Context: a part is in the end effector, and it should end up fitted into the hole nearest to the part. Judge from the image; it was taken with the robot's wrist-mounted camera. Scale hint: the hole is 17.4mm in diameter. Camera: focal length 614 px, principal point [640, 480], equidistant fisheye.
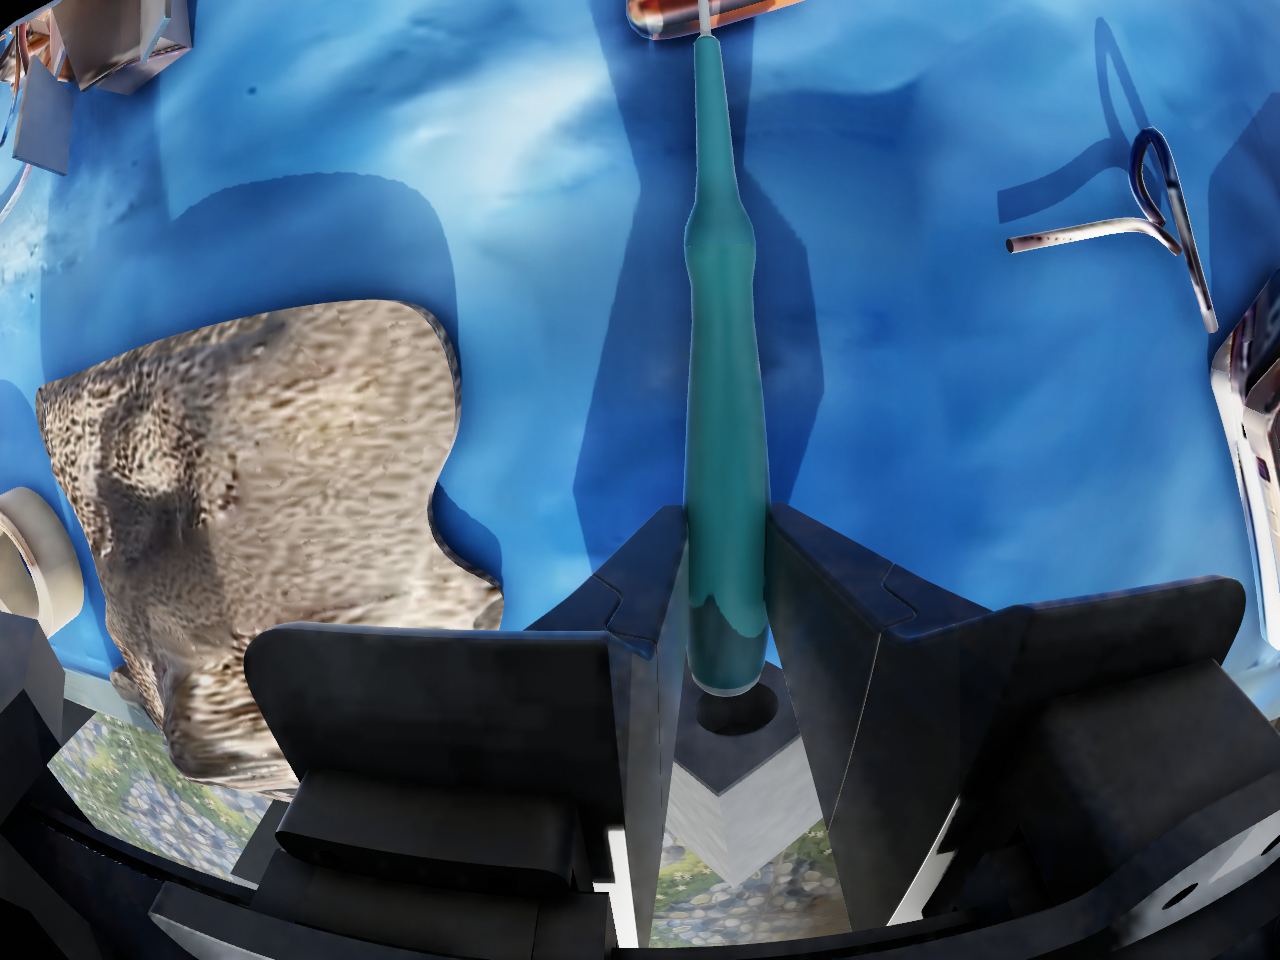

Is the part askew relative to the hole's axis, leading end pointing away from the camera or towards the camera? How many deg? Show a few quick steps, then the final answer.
If it were straight, the part would be seen about 52° from end-on
It's seen about 51° from end-on
Its back end leans 52 - 51 = 1° towards the camera, so its leading end points away from the camera
Final answer: 1° away
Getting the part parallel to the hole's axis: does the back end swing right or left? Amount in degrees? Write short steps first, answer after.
Leading end at [726, 680]
50 mm back along its center line: [726, 437]
If it were straight, that would be at [688, 440]
The difference has a component of 37.6 px right
At about 6.06 px/mm, that's 37.6 / 6.06 = 6.2 mm
Its back end leans asin(6.2 / 50) = 7° that way, so its leading end points left
Final answer: 7° left
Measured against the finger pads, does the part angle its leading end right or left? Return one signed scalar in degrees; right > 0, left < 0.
1
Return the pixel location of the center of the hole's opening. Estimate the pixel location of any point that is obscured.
[736, 706]
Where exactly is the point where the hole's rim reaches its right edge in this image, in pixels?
[778, 700]
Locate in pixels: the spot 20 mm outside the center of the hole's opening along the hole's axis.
[725, 628]
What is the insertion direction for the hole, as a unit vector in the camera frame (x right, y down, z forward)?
[0.18, 0.93, 0.32]
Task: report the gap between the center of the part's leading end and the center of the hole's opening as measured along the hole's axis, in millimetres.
7.5
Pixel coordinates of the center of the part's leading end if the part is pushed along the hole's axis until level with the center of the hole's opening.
[730, 707]
